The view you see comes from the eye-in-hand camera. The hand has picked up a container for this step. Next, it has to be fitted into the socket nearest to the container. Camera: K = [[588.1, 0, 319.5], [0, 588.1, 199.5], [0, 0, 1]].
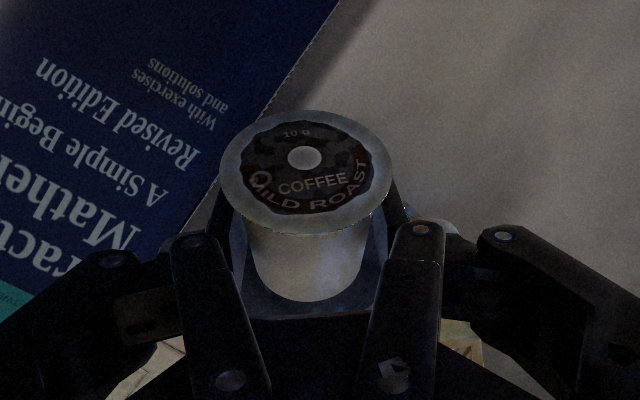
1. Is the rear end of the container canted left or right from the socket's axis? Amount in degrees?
Right, 4°

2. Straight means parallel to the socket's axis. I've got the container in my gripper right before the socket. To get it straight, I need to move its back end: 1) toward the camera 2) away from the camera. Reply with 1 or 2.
1

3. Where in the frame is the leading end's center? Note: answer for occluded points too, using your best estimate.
(308, 257)

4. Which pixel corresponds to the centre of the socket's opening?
(325, 261)

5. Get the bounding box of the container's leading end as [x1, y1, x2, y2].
[254, 216, 361, 303]

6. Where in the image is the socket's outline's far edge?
(319, 209)

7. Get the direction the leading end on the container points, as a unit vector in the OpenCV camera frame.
[0.00, 0.66, 0.75]

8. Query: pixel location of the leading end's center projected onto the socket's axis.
(325, 255)

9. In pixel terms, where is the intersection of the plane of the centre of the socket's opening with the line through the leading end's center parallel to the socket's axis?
(308, 263)
